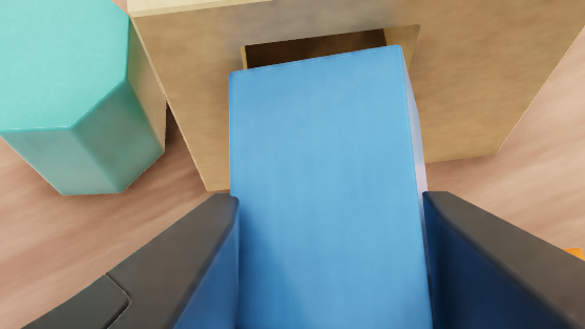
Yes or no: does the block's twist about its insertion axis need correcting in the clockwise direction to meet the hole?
Yes
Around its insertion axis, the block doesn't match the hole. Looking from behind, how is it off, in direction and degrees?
Counter-clockwise by 14°
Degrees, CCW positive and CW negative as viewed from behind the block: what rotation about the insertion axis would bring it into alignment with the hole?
-14°
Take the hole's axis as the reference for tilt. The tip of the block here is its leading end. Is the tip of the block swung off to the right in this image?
Yes.
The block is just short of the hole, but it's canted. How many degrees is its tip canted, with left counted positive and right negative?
-5°
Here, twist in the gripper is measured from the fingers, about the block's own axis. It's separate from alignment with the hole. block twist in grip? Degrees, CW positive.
-16°
